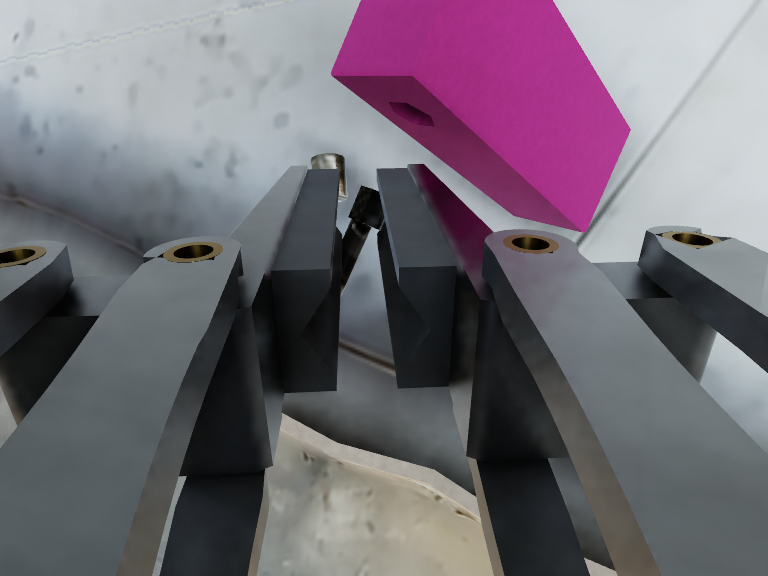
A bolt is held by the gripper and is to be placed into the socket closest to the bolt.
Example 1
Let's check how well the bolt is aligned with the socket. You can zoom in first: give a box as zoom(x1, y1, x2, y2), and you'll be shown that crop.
zoom(270, 70, 530, 330)
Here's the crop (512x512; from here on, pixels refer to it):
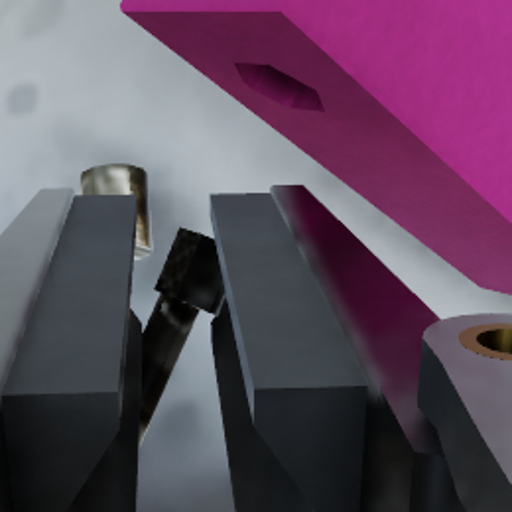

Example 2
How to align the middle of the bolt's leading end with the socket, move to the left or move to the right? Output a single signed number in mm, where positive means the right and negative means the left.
0.3

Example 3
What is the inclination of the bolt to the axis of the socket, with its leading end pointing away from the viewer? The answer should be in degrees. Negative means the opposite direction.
-2.5

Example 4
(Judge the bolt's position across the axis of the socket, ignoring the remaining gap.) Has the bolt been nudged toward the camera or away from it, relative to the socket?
Away from it

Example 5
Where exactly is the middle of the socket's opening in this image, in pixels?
(280, 87)

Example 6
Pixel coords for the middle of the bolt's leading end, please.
(212, 240)

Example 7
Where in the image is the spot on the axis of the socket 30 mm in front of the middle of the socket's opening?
(185, 312)

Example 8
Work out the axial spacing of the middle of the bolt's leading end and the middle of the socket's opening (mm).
20.3

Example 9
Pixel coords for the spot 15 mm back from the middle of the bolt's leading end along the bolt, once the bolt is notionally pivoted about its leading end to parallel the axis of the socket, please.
(166, 350)

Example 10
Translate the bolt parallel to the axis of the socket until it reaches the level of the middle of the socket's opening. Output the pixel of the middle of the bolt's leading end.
(275, 91)
